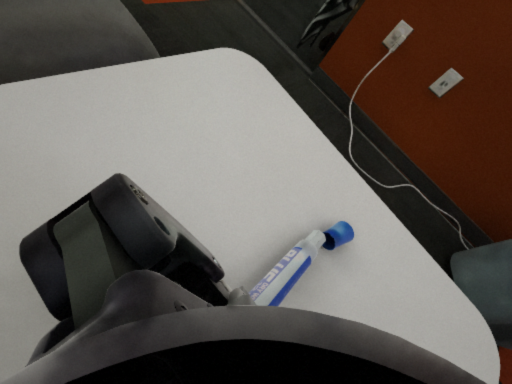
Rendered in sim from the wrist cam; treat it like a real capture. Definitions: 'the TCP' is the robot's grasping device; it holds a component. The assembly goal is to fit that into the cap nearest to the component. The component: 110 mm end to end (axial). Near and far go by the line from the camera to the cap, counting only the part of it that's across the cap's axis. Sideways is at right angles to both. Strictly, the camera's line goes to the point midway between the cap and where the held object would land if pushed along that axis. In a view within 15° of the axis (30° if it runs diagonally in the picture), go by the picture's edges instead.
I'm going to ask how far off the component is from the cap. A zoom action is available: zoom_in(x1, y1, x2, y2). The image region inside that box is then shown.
zoom_in(260, 190, 360, 290)
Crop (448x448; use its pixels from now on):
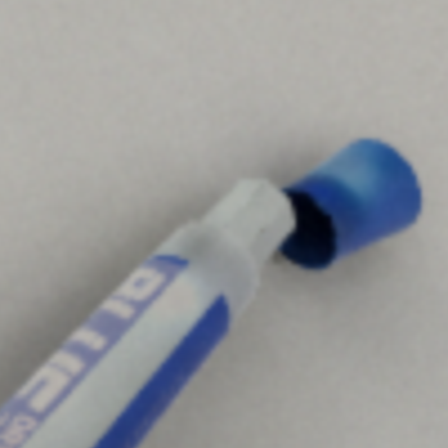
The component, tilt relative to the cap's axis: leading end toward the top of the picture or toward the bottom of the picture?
Up
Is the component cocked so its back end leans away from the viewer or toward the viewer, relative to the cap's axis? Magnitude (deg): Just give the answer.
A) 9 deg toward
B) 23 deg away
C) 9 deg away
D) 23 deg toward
A
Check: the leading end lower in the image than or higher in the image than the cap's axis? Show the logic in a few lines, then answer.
Leading end at (261, 210), cap at (301, 229)
Gap along the axis ≈ 7.6 mm
Pushed straight in, it lands at (288, 196)
Its miss has a component of 35.5 px toward the top of the picture
Scale that way ≈ 5.76 px/mm
Offset = 35.5 / 5.76 = 6.2 mm
=> Higher
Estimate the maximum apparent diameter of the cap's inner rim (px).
82 px
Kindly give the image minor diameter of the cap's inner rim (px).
55 px
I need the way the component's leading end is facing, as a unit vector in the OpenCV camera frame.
[0.59, -0.35, 0.73]
